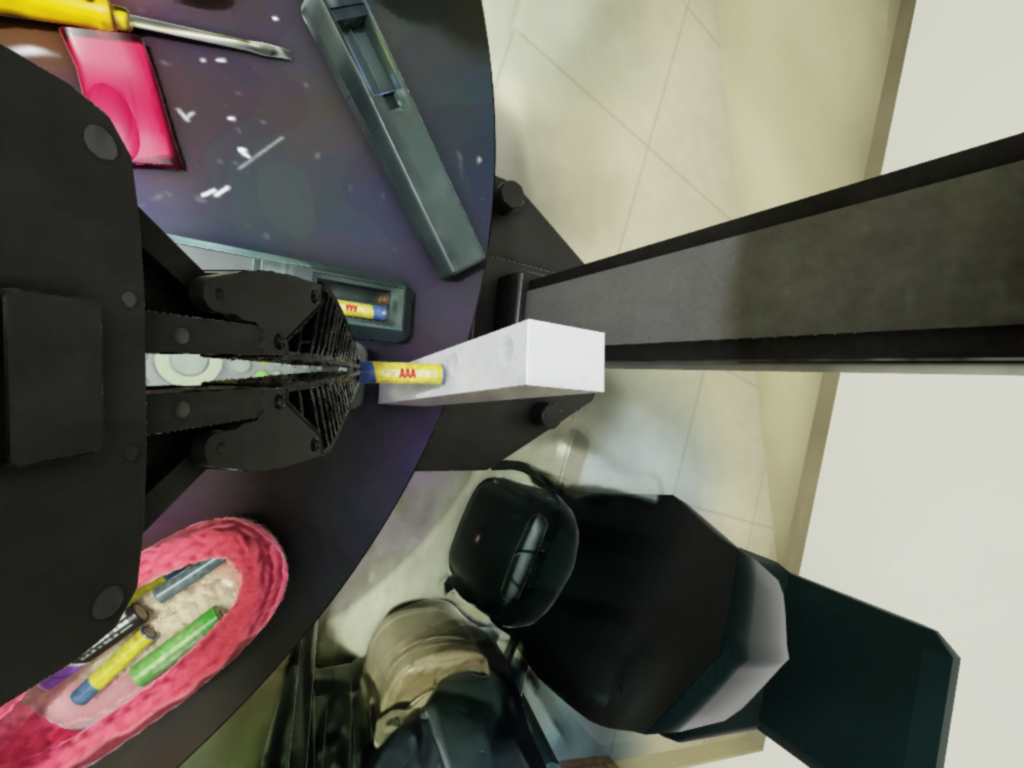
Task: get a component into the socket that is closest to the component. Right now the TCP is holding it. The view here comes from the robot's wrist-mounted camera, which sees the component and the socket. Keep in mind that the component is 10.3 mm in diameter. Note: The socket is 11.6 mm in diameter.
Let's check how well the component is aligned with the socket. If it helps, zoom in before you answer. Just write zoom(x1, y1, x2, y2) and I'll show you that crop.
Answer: zoom(360, 320, 470, 430)
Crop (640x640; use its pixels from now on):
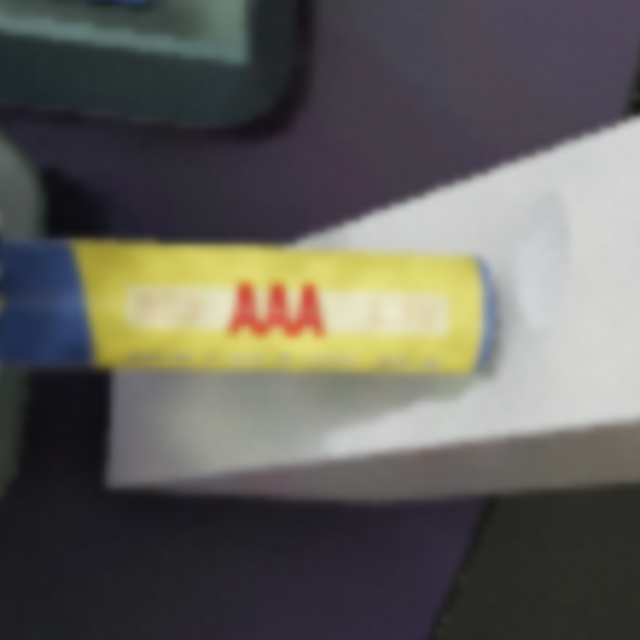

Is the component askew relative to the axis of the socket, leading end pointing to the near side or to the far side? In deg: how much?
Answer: Near side, 8°

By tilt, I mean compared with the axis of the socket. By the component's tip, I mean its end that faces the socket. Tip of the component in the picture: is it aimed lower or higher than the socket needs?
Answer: higher

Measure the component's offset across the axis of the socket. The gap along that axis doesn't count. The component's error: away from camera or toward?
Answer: Away from the camera.

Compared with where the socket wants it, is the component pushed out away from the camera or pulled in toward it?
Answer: Pushed out

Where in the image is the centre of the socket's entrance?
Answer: (542, 260)

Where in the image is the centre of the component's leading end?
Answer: (482, 314)

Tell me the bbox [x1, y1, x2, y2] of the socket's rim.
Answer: [515, 191, 570, 328]

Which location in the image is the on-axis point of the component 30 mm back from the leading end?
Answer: (122, 305)

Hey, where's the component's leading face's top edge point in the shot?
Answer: (484, 254)

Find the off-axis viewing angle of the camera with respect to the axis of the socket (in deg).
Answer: 67°

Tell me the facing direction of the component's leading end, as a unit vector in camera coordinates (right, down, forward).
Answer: [0.93, 0.02, 0.38]

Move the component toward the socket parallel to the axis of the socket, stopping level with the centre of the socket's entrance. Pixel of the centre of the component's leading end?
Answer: (504, 317)
